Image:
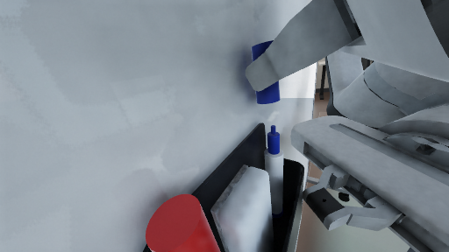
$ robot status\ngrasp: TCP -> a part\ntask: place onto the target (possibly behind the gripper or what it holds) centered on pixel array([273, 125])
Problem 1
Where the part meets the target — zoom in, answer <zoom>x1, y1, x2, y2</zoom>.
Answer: <zoom>200, 50, 300, 150</zoom>
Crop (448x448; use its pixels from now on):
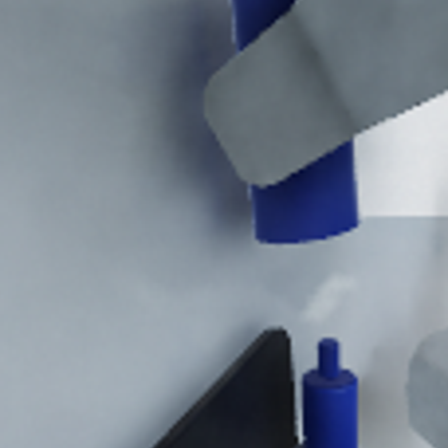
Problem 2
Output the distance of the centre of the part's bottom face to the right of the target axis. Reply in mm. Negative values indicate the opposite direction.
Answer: -3
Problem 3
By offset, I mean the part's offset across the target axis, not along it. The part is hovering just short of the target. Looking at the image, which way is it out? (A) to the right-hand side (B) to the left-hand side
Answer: B
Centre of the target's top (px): (328, 340)
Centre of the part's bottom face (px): (305, 228)
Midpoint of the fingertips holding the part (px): (271, 125)
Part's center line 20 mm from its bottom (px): (295, 116)
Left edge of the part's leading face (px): (253, 235)
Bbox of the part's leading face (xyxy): [253, 214, 360, 244]
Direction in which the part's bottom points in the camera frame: [0.21, 0.90, 0.37]
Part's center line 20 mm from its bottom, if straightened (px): (299, 116)
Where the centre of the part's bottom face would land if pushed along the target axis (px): (311, 339)
